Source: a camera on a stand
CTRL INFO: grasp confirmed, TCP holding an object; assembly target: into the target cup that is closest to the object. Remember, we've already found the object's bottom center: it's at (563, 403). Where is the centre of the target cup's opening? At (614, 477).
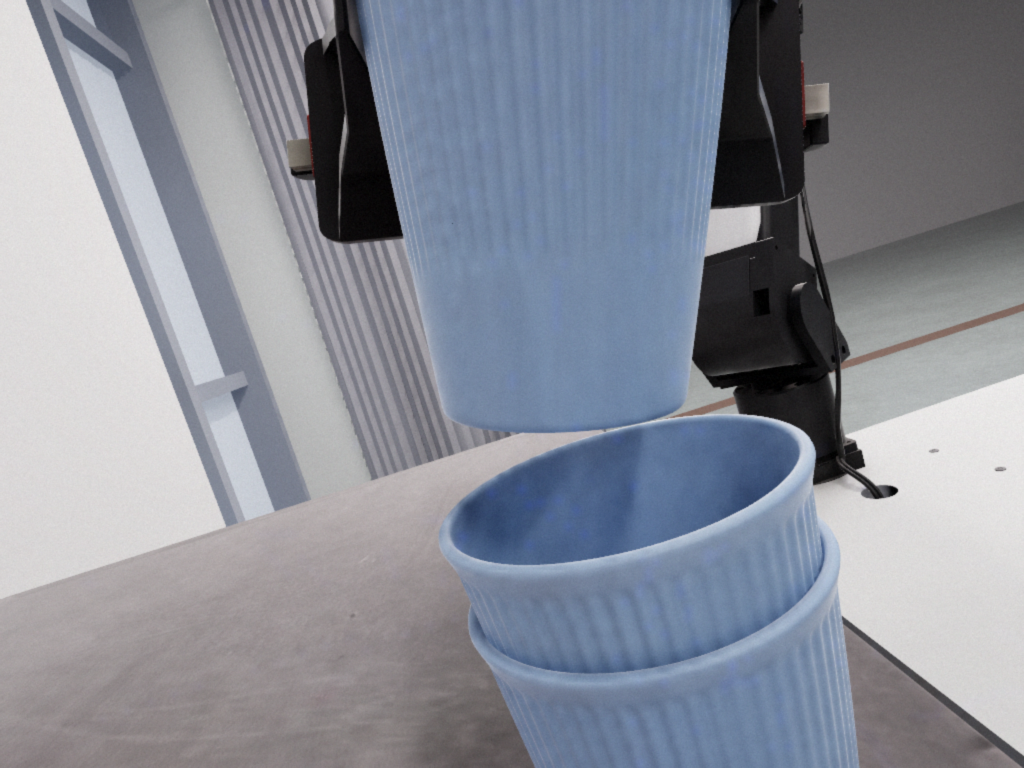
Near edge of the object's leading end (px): (568, 434)
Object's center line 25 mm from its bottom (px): (557, 295)
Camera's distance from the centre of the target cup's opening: 14.9 cm
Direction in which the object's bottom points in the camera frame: [0.07, 0.98, 0.18]
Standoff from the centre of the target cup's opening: 17.6 mm
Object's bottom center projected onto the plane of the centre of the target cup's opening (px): (583, 473)
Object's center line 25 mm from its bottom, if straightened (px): (532, 300)
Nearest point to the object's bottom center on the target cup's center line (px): (592, 402)

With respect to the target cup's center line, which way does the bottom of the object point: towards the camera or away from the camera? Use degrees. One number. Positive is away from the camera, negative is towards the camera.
1

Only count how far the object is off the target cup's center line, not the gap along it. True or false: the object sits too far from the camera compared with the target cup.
True

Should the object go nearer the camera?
Yes

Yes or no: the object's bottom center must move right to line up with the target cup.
Yes

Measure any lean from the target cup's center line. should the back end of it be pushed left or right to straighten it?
left
